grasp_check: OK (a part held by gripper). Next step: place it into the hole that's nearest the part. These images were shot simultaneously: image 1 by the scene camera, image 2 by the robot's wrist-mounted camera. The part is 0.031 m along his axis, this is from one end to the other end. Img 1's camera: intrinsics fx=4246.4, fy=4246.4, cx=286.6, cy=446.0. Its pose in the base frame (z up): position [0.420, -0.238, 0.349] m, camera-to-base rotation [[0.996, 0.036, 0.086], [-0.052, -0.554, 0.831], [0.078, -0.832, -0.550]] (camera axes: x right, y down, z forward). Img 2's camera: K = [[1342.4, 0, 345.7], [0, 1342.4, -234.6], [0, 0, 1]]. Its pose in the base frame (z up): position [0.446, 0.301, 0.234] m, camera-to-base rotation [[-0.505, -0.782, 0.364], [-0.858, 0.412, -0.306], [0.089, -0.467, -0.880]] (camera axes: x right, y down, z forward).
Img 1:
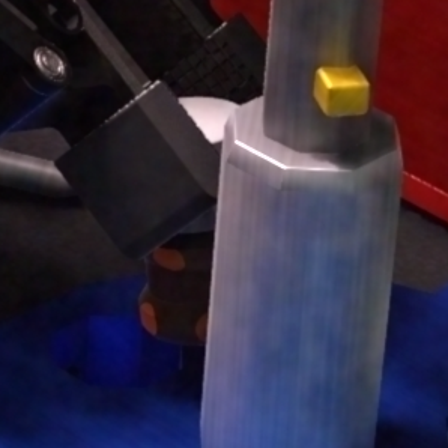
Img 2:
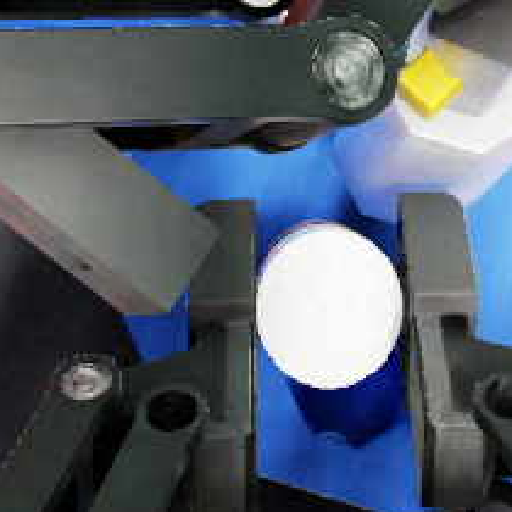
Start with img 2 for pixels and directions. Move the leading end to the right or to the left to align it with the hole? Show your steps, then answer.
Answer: Leading end at (319, 286), hole at (355, 371)
Gap along the axis ≈ 5.8 mm
Pushed straight in, it lands at (316, 291)
Its miss has a component of 39.8 px to the left
Scale that way ≈ 6.88 px/mm
Offset = 39.8 / 6.88 = 5.8 mm
Answer: right
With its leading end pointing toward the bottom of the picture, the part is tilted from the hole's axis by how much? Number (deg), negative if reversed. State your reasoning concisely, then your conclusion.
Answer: Leading end at (319, 286)
30 mm back along its center line: (329, 306)
If it were straight, that would be at (336, 256)
The difference has a component of 50.2 px toward the bottom of the picture
At about 8.69 px/mm, that's 50.2 / 8.69 = 5.8 mm
Its rear end leans asin(5.8 / 30) = 11° that way, so its leading end points toward the top of the picture
Answer: -11
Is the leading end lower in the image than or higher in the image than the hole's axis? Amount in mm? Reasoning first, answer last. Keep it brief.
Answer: Leading end at (319, 286), hole at (355, 371)
Gap along the axis ≈ 5.8 mm
Pushed straight in, it lands at (316, 291)
Its miss has a component of 79.8 px toward the top of the picture
Scale that way ≈ 7.46 px/mm
Offset = 79.8 / 7.46 = 10.7 mm
Answer: higher, 10.7 mm
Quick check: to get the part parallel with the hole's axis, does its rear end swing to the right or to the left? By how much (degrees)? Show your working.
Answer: Leading end at (319, 286)
30 mm back along its center line: (329, 306)
If it were straight, that would be at (336, 256)
The difference has a component of 6.5 px to the left
At about 8.15 px/mm, that's 6.5 / 8.15 = 0.8 mm
Its rear end leans asin(0.8 / 30) = 2° that way, so its leading end points to the right
Answer: right, 2°
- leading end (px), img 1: (204, 322)
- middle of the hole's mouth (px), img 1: (117, 351)
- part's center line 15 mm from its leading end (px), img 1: (194, 226)
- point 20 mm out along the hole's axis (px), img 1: (124, 231)
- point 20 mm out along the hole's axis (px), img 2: (370, 361)
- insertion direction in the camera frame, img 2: [-0.09, 0.47, 0.88]
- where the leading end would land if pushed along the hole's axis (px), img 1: (201, 356)
